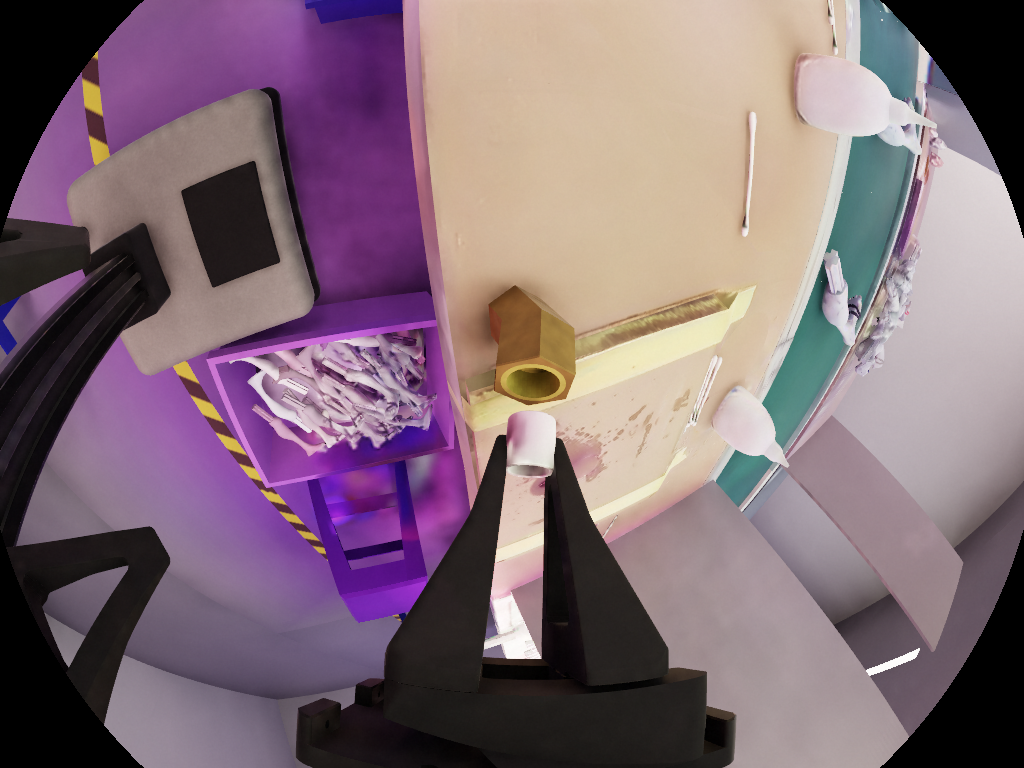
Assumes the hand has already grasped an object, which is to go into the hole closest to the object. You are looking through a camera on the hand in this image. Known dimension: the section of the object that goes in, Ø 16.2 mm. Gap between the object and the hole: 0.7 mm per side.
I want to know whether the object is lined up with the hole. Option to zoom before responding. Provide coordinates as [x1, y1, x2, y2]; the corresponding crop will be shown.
[460, 320, 610, 470]
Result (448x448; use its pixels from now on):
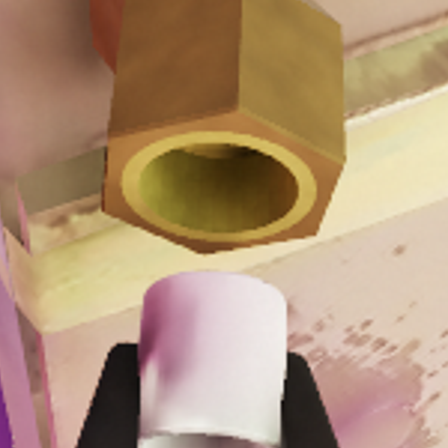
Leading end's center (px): (214, 299)
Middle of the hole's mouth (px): (218, 190)
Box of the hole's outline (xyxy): [138, 142, 298, 232]
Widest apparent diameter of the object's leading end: 142 px
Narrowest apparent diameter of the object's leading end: 58 px
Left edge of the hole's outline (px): (137, 186)
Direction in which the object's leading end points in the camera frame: [0.07, -0.87, 0.49]
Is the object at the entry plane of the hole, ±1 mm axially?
No
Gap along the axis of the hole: 8.8 mm
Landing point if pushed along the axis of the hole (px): (218, 232)
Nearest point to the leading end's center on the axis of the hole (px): (214, 260)
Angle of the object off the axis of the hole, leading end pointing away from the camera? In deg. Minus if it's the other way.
-4
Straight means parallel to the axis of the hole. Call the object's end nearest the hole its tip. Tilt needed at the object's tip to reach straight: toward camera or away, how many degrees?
Away, 4°
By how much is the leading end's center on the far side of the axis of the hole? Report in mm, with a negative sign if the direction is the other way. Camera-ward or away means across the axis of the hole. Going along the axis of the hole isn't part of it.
8.6
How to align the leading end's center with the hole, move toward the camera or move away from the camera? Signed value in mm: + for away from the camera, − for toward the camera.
-8.6
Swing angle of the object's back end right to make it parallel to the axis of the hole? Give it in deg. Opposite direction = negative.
0
